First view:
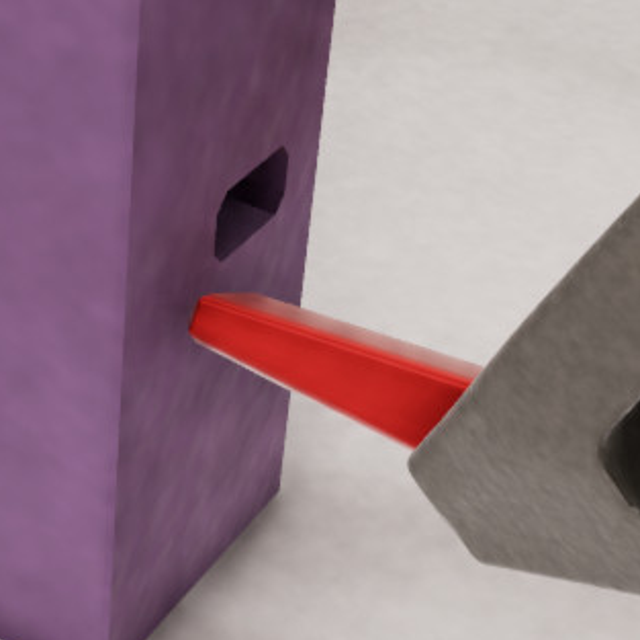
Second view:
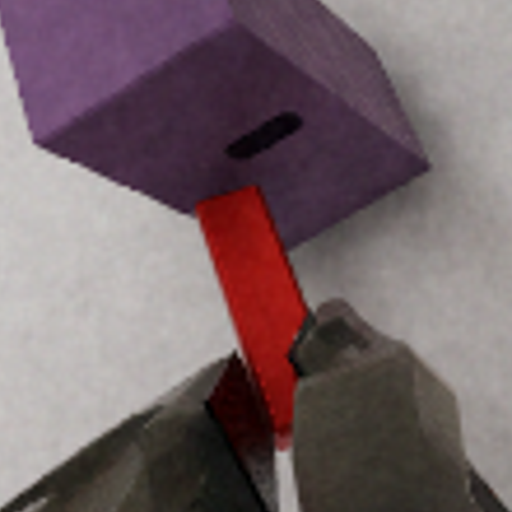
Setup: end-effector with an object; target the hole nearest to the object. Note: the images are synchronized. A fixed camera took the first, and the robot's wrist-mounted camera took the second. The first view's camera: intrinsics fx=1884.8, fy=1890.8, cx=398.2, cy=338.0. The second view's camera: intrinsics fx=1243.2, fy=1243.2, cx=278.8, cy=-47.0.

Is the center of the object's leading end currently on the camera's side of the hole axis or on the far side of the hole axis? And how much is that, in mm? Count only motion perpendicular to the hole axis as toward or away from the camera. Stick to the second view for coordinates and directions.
Far side, 8.3 mm
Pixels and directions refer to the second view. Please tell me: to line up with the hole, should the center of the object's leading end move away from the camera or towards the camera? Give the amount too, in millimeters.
Towards, 8.3 mm
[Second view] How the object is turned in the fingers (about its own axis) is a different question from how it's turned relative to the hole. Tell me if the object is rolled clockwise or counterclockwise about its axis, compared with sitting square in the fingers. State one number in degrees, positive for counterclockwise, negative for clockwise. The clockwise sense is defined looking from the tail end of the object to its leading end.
-22
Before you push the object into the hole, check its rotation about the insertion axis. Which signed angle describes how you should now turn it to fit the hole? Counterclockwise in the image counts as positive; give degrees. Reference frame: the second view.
+29°
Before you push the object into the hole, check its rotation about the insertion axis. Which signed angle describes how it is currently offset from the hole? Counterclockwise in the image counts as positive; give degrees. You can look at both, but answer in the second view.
-29°
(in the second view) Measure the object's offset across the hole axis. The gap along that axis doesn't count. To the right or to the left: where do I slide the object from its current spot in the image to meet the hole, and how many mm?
To the right, 9.5 mm
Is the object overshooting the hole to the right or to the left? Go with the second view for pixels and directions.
left
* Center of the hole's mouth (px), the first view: (252, 203)
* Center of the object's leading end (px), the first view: (212, 311)
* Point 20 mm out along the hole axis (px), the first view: (438, 274)
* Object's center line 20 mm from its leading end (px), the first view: (404, 391)
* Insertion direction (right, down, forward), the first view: [-0.89, -0.35, 0.29]
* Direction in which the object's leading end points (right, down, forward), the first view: [-0.88, -0.36, 0.30]
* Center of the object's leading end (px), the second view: (225, 194)
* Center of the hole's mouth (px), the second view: (264, 136)
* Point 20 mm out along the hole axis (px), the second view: (307, 242)
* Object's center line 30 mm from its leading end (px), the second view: (284, 359)
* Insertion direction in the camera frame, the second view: [-0.34, -0.75, 0.57]
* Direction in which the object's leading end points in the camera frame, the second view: [-0.33, -0.76, 0.56]
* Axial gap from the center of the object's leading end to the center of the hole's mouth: 3.1 mm
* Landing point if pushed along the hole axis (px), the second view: (220, 178)
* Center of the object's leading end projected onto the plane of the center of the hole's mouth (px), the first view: (184, 300)
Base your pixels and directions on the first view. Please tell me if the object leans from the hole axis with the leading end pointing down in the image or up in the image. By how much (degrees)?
Up, 1°
